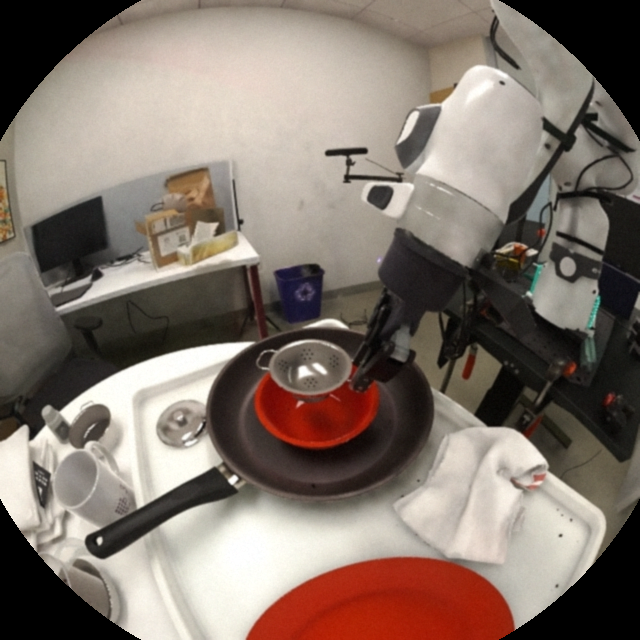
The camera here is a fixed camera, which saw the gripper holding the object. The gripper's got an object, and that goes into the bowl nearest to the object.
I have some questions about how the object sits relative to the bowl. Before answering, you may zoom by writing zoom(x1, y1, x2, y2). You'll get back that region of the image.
zoom(220, 250, 450, 480)
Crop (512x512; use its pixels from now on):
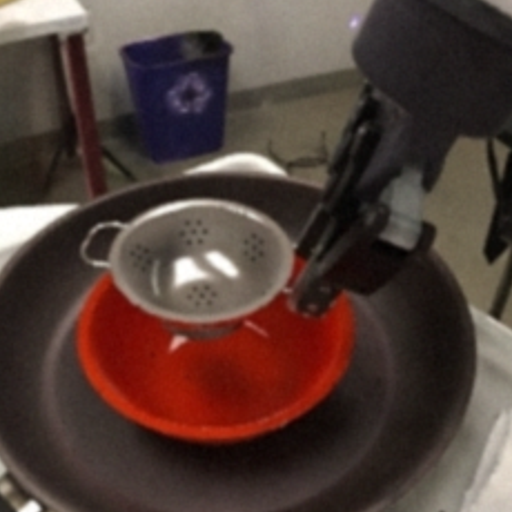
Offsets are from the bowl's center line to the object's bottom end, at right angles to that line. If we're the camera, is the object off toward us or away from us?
away from us
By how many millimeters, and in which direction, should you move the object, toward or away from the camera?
8.5 mm toward the camera
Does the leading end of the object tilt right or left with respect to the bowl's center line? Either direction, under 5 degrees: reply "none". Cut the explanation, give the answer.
none
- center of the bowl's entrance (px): (215,318)
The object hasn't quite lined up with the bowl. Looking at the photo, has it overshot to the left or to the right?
It has overshot to the left.
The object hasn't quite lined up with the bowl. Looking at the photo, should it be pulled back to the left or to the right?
It should be pulled back to the right.
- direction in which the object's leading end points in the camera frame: [0.00, 0.85, 0.52]
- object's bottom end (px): (202,303)
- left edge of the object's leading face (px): (154,305)
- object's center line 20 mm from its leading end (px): (201,279)
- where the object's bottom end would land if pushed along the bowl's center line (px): (202,308)
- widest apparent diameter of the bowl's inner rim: 263 px
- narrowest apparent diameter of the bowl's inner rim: 194 px
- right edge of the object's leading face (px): (250,301)
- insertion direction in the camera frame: [0.03, 0.86, 0.51]
